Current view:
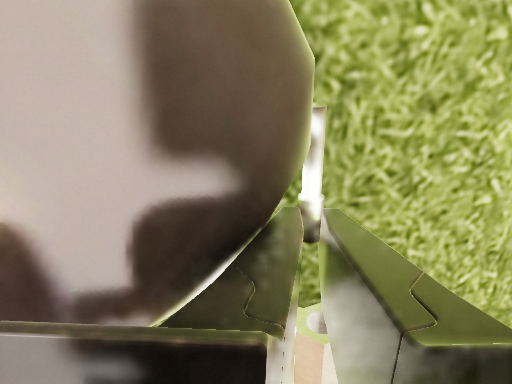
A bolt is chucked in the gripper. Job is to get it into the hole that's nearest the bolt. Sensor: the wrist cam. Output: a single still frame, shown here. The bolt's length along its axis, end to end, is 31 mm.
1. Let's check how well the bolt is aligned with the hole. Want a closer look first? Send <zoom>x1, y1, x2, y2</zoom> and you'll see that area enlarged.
<zoom>210, 90, 500, 380</zoom>
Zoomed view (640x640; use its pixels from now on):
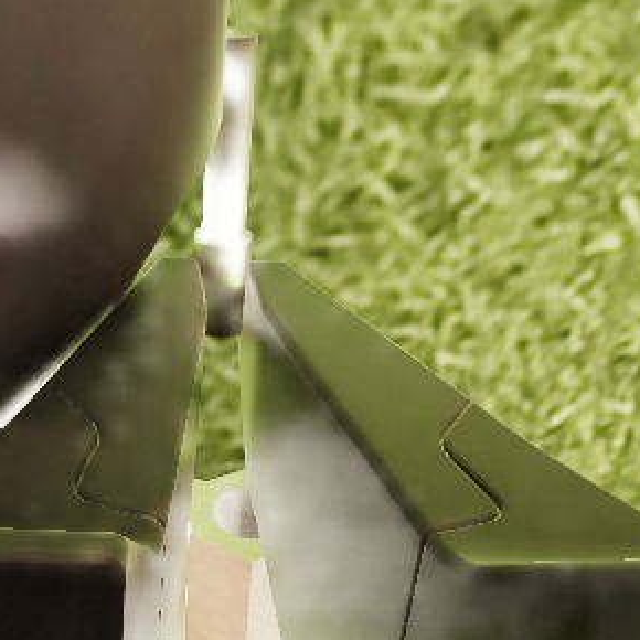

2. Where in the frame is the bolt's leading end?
[218, 323]

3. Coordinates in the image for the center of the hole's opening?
[249, 512]

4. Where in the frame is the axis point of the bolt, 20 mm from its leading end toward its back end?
[228, 144]

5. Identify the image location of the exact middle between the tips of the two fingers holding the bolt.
[210, 306]

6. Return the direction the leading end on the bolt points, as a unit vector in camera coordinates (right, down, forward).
[0.00, 0.91, 0.42]

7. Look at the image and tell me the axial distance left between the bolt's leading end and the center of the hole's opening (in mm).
26.9

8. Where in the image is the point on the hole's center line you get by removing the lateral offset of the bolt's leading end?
[262, 317]

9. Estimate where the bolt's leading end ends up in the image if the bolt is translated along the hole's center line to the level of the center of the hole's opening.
[209, 519]

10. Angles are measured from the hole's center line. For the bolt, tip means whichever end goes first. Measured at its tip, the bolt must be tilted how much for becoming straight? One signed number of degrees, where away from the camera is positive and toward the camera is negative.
+2°

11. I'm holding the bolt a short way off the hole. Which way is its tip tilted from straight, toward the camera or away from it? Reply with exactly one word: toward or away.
toward

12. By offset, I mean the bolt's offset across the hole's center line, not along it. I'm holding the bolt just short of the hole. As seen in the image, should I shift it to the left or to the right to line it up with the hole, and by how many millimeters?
To the right, 4.6 mm

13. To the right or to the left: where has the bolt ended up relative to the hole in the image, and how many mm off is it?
To the left, 4.6 mm

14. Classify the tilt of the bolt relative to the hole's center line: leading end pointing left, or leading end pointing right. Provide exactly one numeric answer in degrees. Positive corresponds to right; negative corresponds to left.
0

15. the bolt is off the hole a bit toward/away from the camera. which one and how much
toward, 1.8 mm
